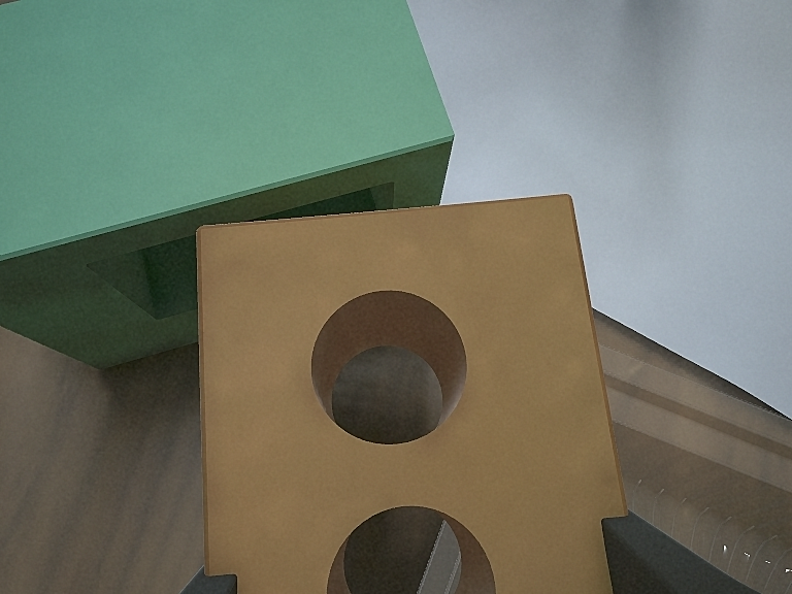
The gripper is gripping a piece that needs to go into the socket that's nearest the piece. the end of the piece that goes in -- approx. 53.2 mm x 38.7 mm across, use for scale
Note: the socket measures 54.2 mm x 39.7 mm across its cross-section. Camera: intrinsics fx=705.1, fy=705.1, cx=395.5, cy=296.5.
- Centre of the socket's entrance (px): (261,258)
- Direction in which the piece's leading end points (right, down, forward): [-0.10, -0.96, 0.26]
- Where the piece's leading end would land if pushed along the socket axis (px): (363,183)
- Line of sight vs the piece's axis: 71°
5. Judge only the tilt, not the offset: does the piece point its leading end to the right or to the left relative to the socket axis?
Right
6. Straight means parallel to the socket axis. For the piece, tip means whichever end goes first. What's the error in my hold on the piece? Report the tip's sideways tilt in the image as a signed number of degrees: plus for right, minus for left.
11°
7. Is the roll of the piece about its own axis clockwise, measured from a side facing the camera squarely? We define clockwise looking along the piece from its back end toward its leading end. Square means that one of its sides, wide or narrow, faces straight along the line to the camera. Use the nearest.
Yes
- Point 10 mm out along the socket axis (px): (273,305)
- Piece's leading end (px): (385,251)
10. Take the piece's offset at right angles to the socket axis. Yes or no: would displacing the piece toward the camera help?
No
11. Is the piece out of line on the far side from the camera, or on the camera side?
On the camera side, 22.0 mm.
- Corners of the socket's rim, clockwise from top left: (84,264), (394,180), (390,254), (156,320)
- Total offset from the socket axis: 30.9 mm
